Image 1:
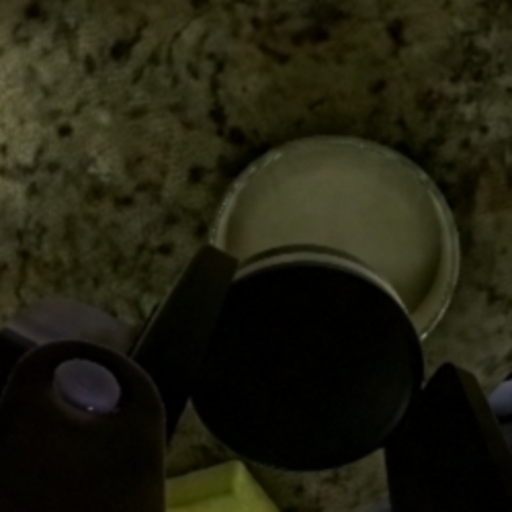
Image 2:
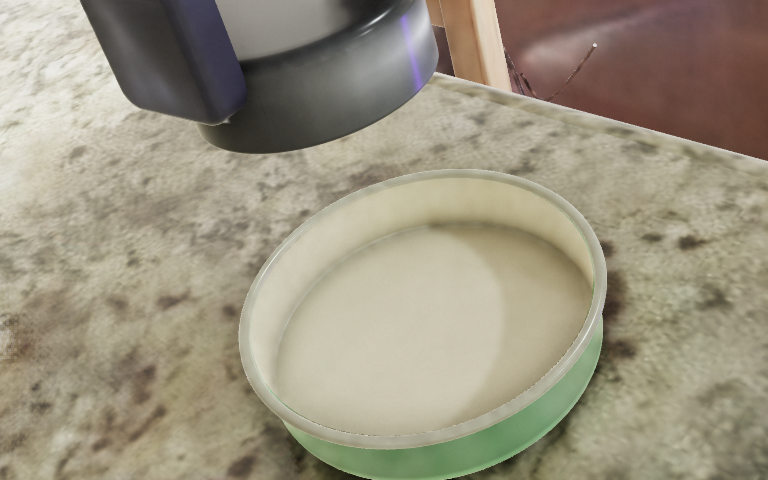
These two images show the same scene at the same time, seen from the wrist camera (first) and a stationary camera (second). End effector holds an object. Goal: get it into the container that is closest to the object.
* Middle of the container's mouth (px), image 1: (332, 266)
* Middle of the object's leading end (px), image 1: (302, 346)
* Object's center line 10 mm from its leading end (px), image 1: (304, 373)
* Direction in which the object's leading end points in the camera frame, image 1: [-0.12, -0.32, 0.94]
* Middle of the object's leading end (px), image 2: (317, 86)
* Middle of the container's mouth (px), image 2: (414, 287)
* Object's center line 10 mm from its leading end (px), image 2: (297, 29)
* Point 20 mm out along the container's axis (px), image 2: (390, 212)
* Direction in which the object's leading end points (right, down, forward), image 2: [0.26, 0.78, 0.56]
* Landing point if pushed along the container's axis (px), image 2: (395, 306)
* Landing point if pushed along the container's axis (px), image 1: (315, 255)

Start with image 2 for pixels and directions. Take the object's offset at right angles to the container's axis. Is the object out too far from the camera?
No

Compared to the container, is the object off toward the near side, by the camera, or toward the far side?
Toward the near side, 4 mm.

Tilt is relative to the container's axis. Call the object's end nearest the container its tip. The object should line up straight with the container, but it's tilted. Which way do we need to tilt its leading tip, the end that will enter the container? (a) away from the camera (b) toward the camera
a

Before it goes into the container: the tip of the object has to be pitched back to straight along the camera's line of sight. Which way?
Away from the lens

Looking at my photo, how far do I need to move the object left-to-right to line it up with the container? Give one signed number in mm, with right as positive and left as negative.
+5 mm

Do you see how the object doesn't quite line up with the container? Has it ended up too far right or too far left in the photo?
It's ended up too far left.
